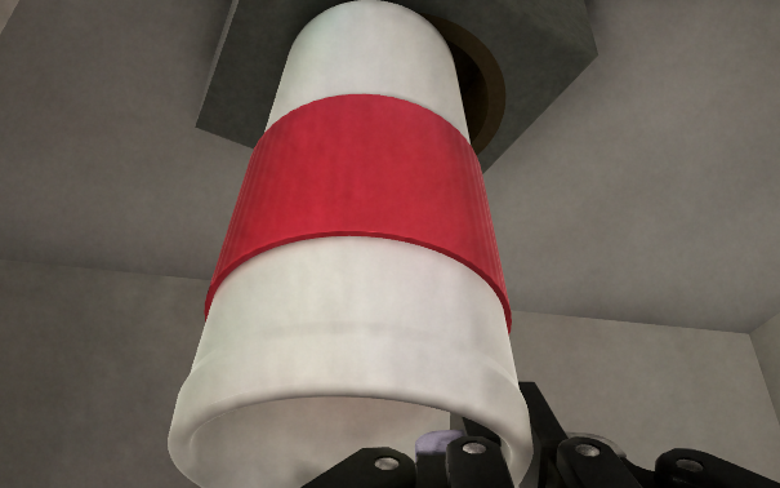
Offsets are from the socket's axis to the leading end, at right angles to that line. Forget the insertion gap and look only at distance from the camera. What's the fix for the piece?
Move it away from the camera.
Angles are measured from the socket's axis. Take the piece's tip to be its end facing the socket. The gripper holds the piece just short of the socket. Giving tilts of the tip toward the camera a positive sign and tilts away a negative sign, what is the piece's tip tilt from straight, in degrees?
-4.2°
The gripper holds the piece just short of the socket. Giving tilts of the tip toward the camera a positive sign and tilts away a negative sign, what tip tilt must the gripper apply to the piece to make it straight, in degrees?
+4.2°
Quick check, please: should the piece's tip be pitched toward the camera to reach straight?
Yes
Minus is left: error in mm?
-11.8 mm
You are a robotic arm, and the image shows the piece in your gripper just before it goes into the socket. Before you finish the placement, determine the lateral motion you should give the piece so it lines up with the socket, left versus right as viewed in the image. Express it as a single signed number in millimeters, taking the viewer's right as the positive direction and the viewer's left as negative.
+11.8 mm
